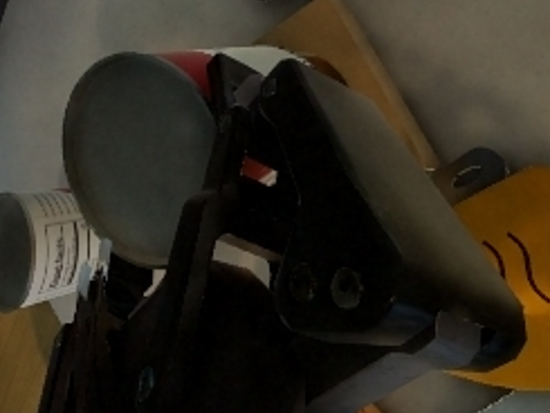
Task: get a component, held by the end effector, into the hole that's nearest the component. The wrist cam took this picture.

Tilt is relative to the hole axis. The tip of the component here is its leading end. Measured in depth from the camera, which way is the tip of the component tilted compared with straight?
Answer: Away from the camera

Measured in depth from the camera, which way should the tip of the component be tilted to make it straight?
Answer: Toward the camera

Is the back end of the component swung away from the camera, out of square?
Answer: No

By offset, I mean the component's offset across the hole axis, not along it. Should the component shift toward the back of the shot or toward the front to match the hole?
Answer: Toward the front

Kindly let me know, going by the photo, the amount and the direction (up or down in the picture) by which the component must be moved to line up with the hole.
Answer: Down, 2 mm

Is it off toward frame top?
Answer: Yes

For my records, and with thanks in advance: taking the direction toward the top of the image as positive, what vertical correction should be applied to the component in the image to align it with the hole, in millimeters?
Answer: -2 mm

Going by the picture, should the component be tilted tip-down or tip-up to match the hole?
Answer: tip-down
